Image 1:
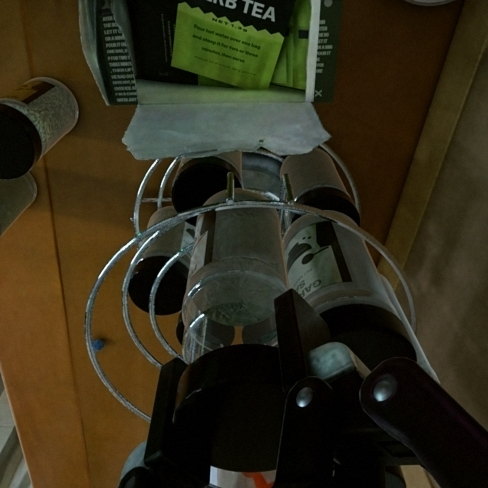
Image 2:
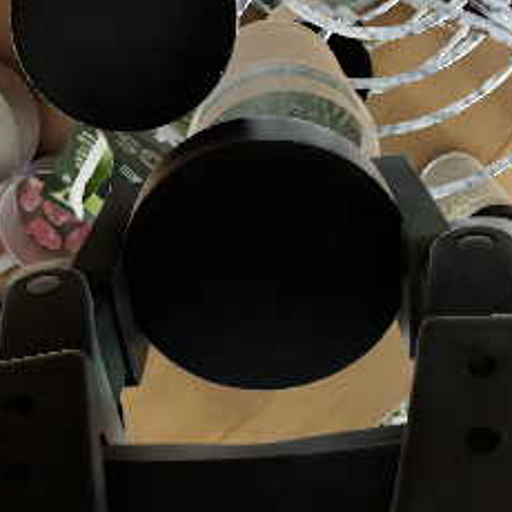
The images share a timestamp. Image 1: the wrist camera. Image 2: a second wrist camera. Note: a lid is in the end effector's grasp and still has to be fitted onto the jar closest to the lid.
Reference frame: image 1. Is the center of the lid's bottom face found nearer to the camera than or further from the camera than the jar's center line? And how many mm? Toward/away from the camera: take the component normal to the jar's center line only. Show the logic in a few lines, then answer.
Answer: Image 1: leading end at (249, 394), jar at (238, 317)
Image 2: leading end at (264, 243), jar at (282, 162)
Let g be the gap along the axis, d the offset away from image 1's camera, and s the offset to the right in image 1
s ≈ 3.6 mm
In image 1 it looks 23.5 mm out along the axis: 0.67 g + 0.75 d - 0.01 s = 23.5
In image 2 it looks 13.1 mm out along the axis: 0.35 g - 0.74 d - 0.57 s = 13.1
Solving: g = 38.0 mm, d = -2.5 mm
Final answer: Nearer, 2.5 mm
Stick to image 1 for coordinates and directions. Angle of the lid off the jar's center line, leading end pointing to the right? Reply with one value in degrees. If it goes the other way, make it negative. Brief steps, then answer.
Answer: Leading end at (249, 394)
10 mm back along its center line: (249, 422)
If it were straight, that would be at (250, 422)
The difference has a component of 0.6 px to the left
At about 3.42 px/mm, that's 0.6 / 3.42 = 0.2 mm
Its tail end leans asin(0.2 / 10) = 1° that way, so its leading end points to the right
Final answer: 1
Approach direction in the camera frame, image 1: [-0.01, -0.53, 0.85]
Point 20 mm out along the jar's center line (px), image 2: (286, 198)
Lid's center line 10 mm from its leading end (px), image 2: (266, 273)
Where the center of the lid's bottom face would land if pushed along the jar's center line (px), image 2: (262, 163)
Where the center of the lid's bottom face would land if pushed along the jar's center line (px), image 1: (247, 312)
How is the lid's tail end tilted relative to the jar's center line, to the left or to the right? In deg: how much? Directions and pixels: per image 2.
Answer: Right, 1°
